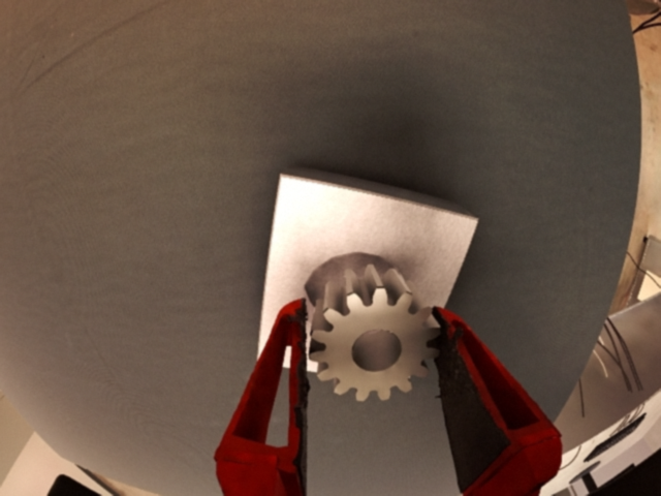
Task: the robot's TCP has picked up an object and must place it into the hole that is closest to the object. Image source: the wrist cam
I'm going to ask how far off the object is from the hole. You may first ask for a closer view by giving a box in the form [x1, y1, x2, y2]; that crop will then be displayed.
[280, 200, 510, 430]
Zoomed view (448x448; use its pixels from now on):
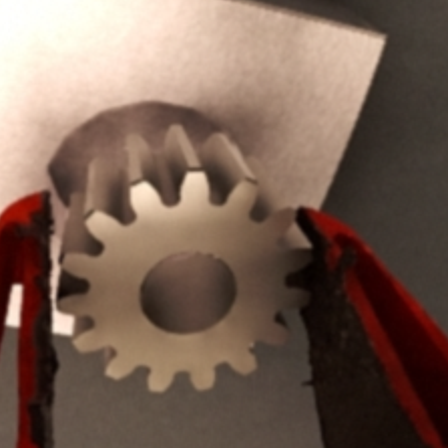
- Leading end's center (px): (172, 227)
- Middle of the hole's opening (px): (146, 196)
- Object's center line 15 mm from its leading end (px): (181, 263)
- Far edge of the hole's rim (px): (160, 273)
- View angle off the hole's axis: 33°
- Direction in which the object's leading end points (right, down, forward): [0.02, -0.20, 0.98]
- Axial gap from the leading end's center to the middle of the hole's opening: 13 mm
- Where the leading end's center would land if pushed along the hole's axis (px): (165, 192)
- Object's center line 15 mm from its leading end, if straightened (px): (182, 276)
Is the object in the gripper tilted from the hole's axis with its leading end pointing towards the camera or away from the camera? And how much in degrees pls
11° away
